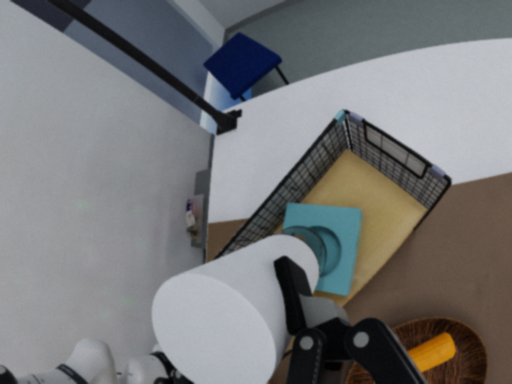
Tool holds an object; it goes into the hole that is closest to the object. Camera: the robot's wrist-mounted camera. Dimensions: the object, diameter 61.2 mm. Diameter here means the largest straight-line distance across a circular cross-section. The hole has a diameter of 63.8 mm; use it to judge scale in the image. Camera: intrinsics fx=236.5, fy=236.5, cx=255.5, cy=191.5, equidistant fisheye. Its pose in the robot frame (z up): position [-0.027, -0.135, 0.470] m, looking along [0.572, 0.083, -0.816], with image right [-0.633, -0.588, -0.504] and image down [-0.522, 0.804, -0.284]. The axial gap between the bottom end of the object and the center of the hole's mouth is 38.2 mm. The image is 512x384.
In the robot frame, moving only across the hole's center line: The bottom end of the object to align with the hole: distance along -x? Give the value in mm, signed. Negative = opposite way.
3.3
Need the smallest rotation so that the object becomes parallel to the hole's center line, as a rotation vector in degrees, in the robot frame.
[6, 16, 0]
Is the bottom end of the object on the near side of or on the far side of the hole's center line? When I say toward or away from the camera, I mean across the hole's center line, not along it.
far side
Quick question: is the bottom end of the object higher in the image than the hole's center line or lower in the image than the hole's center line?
lower
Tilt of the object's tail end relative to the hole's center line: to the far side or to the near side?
near side
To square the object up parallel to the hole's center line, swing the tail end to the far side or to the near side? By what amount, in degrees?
11.5° to the far side
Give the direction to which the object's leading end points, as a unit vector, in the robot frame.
[0.28, -0.10, -0.96]
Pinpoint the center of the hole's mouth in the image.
(315, 251)
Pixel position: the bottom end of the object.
(298, 253)
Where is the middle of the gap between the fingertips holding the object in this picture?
(241, 282)
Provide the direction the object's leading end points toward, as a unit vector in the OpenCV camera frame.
[0.36, 0.05, 0.93]
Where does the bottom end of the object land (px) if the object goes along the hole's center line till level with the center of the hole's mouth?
(309, 255)
